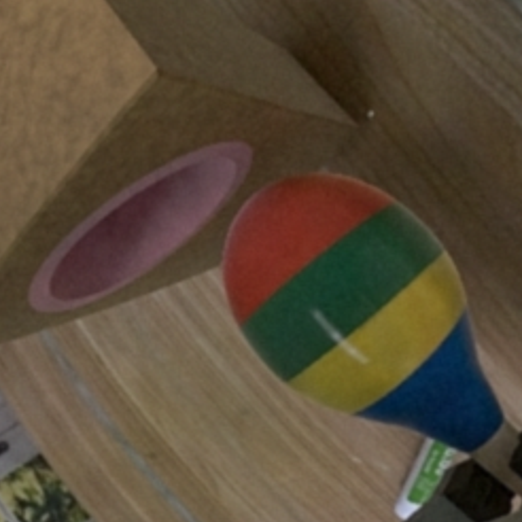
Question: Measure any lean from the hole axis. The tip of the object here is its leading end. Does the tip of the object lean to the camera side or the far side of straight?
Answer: It leans to the far side, by 4°.

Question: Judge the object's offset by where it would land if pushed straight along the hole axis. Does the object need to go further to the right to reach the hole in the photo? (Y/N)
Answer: N

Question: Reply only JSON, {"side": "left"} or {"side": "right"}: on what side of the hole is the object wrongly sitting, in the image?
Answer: {"side": "right"}

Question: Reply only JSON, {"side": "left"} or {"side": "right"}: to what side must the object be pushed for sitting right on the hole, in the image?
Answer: {"side": "left"}

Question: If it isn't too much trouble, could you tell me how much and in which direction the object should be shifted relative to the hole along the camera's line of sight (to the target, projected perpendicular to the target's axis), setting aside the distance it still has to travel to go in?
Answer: 8.7 mm toward the camera
